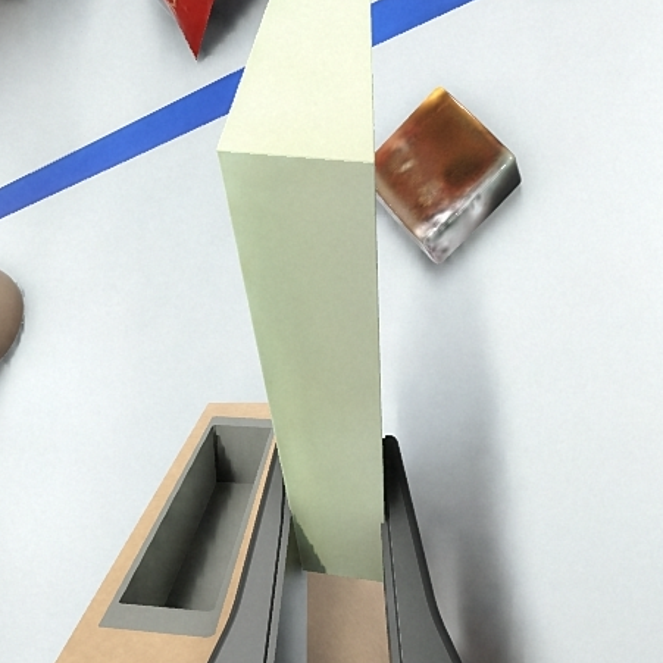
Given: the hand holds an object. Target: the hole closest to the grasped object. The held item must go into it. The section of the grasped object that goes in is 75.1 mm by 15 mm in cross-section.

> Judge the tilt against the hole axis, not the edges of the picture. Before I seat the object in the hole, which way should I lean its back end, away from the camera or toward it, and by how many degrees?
Away from the camera, by 26 degrees.

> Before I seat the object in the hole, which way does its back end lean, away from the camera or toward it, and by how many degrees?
Toward the camera, by 26 degrees.

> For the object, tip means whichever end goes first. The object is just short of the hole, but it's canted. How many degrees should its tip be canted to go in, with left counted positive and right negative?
+3°
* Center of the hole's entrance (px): (213, 494)
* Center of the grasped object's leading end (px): (347, 417)
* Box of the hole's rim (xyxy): [120, 424, 270, 611]
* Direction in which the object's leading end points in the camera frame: [0.00, 0.74, 0.68]
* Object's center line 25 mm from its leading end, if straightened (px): (345, 300)
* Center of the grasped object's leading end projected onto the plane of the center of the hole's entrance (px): (348, 491)
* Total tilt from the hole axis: 26 deg
